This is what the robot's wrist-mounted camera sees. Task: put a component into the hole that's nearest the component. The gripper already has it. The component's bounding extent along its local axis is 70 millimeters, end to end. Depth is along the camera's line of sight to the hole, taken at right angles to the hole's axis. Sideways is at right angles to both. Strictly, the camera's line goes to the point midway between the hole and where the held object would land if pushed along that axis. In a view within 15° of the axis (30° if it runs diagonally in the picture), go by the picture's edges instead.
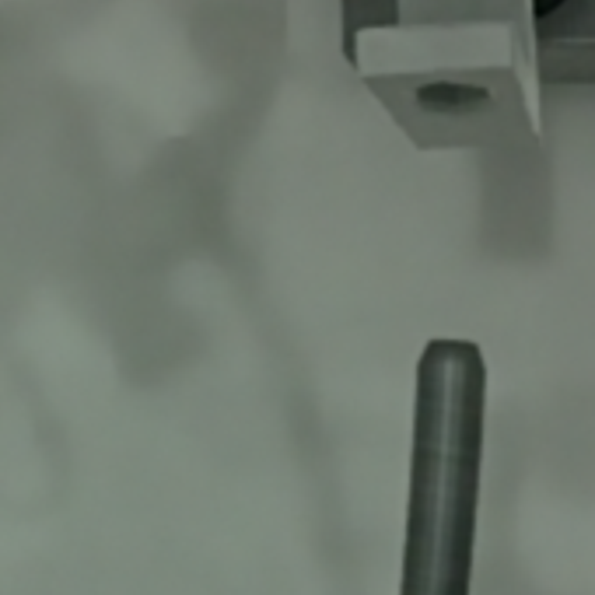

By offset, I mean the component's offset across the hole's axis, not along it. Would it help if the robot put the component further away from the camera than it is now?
Yes

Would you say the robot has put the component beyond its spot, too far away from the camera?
No

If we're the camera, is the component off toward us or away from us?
toward us
